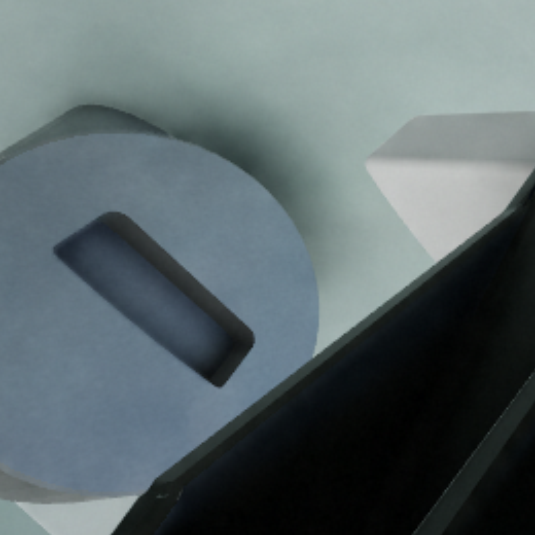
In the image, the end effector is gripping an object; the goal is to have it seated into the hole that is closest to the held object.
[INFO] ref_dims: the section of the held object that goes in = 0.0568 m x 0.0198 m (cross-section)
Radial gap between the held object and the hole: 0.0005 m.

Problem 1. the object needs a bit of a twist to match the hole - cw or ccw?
cw
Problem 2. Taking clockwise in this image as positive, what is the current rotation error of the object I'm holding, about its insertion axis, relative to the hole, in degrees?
-5°
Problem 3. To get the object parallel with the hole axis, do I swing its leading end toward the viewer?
Yes
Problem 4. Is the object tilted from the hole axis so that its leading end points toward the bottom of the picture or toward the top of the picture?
Up
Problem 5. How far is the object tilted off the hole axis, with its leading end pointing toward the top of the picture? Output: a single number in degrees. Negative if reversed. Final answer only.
15
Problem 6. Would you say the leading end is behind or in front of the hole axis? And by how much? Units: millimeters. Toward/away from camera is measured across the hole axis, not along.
Behind, 4.1 mm
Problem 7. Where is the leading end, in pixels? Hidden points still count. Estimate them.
(448, 225)
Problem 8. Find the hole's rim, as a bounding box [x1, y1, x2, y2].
[46, 203, 261, 392]
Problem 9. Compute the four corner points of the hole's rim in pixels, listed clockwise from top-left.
(46, 252), (114, 203), (261, 339), (218, 392)
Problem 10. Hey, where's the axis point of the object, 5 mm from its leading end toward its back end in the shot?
(462, 226)
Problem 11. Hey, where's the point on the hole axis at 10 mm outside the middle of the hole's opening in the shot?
(191, 294)
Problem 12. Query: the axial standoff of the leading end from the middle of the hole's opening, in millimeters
97.2 mm
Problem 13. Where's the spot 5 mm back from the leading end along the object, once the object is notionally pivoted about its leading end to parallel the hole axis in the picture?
(465, 220)
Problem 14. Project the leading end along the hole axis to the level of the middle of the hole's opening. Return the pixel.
(183, 299)
